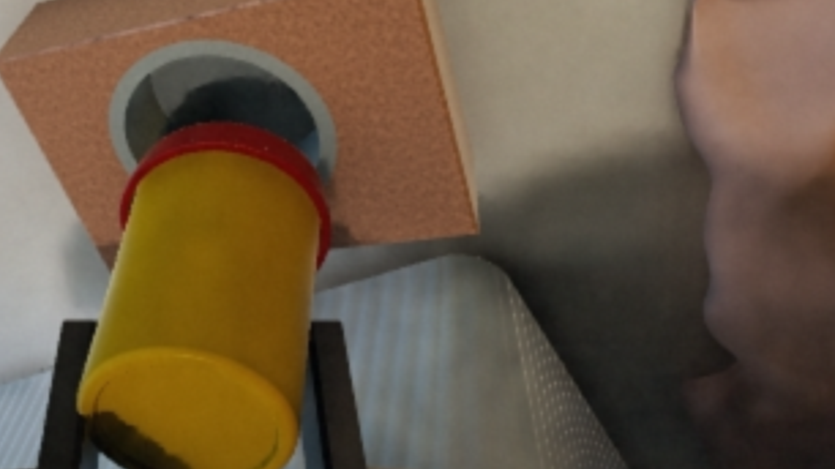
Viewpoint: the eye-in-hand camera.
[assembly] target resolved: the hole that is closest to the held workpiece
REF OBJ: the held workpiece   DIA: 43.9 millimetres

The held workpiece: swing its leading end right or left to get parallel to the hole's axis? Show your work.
Leading end at x=229, y=200
50 mm back along its center line: x=191, y=392
If it were straight, that would be at x=172, y=396
The difference has a component of 16.8 px right
At about 6.01 px/mm, that's 16.8 / 6.01 = 2.8 mm
Its back end leans asin(2.8 / 50) = 3° that way, so its leading end points left
Final answer: Right

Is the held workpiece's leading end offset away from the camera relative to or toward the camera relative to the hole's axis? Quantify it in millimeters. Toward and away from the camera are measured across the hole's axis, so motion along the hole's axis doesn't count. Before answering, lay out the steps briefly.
Leading end at x=229, y=200, hole at x=219, y=140
Gap along the axis ≈ 13.2 mm
Pushed straight in, it lands at x=240, y=162
Its miss has a component of 15.0 px away from the camera
Scale that way ≈ 3.39 px/mm
Offset = 15.0 / 3.39 = 4.4 mm
Final answer: Away, 4.4 mm

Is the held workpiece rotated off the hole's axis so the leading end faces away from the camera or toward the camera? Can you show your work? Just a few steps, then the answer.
Leading end at x=229, y=200
50 mm back along its center line: x=191, y=392
If it were straight, that would be at x=172, y=396
The difference has a component of 8.6 px toward the camera
At about 3.52 px/mm, that's 8.6 / 3.52 = 2.4 mm
Its back end leans asin(2.4 / 50) = 3° that way, so its leading end points away from the camera
Final answer: Away

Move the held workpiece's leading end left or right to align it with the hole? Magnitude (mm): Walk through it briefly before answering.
Leading end at x=229, y=200, hole at x=219, y=140
Gap along the axis ≈ 13.2 mm
Pushed straight in, it lands at x=240, y=162
Its miss has a component of 25.7 px right
Scale that way ≈ 4.42 px/mm
Offset = 25.7 / 4.42 = 5.8 mm
Final answer: Left, 5.8 mm
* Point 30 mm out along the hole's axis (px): x=189, y=232
